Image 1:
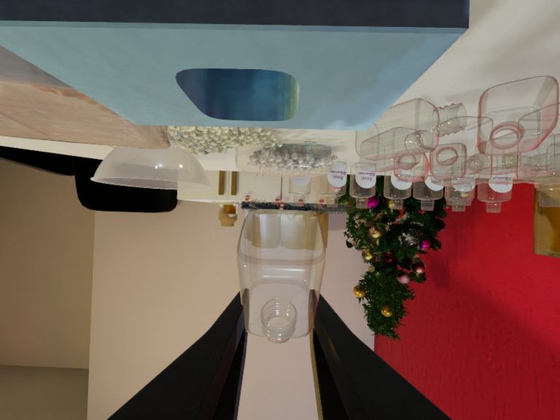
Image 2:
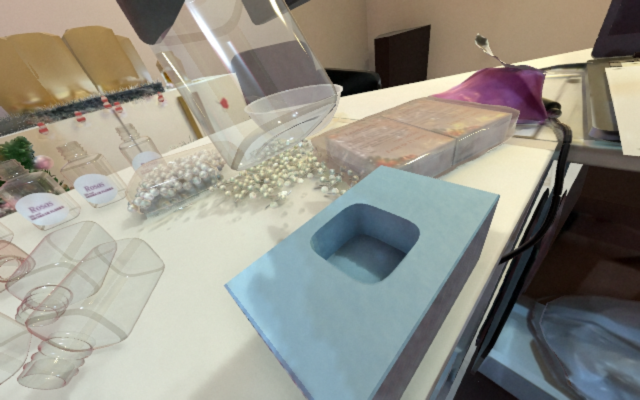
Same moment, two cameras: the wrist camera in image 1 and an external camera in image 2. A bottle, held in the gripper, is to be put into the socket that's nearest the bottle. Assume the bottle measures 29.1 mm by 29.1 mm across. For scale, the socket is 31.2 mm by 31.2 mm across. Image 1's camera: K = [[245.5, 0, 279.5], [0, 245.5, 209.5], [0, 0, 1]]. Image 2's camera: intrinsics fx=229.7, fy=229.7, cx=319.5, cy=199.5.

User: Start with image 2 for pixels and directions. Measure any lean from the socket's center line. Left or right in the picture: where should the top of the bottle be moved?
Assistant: Right

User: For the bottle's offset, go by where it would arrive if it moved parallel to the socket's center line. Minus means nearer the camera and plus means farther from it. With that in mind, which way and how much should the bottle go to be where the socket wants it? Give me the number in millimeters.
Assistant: -2.0 mm

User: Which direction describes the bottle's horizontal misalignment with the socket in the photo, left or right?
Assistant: Left

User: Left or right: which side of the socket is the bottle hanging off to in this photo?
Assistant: left

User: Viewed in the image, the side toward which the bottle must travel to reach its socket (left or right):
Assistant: Right

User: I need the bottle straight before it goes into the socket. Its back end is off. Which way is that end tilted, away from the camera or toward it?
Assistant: Away from the camera.

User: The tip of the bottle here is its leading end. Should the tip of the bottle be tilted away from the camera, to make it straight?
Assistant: Yes

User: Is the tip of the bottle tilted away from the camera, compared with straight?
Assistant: No
